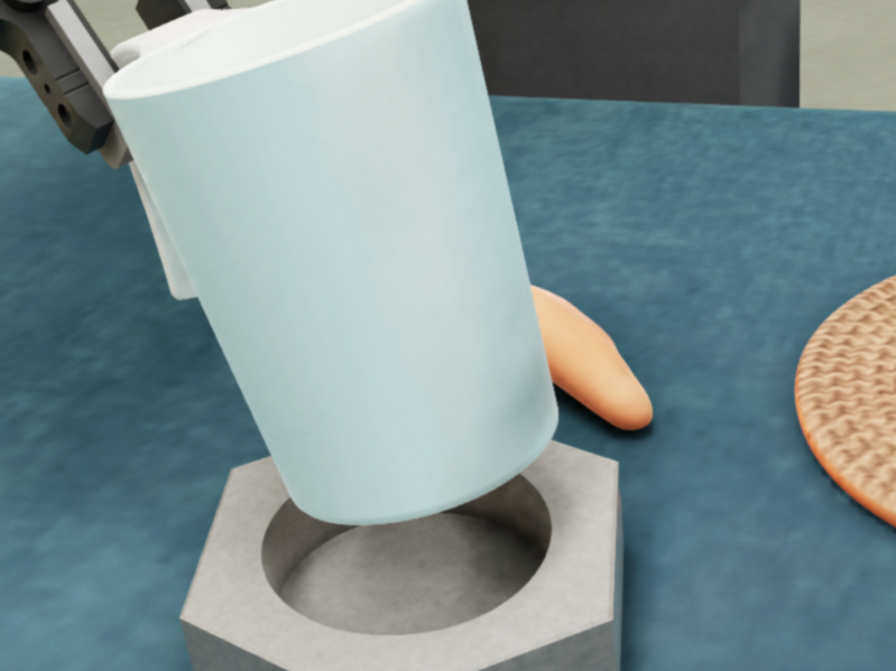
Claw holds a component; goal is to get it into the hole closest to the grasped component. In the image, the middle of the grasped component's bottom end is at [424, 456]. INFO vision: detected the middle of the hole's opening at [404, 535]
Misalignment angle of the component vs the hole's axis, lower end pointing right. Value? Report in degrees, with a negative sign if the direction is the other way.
9.4
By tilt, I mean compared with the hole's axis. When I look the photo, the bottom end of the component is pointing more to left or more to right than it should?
right
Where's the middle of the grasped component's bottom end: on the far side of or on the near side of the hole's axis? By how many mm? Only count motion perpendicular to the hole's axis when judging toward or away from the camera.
far side, 5.0 mm
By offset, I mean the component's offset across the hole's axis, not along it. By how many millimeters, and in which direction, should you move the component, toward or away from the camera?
5.0 mm toward the camera
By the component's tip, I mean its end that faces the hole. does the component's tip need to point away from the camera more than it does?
yes
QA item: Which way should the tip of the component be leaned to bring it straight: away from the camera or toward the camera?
The tip should be leaned 11.7° away from the camera.
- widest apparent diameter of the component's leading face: 277 px
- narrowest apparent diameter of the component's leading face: 113 px
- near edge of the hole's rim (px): [418, 634]
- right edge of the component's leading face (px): [558, 415]
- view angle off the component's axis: 65.9 degrees
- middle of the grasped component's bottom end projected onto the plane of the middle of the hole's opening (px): [433, 518]
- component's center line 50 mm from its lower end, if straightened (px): [397, 269]
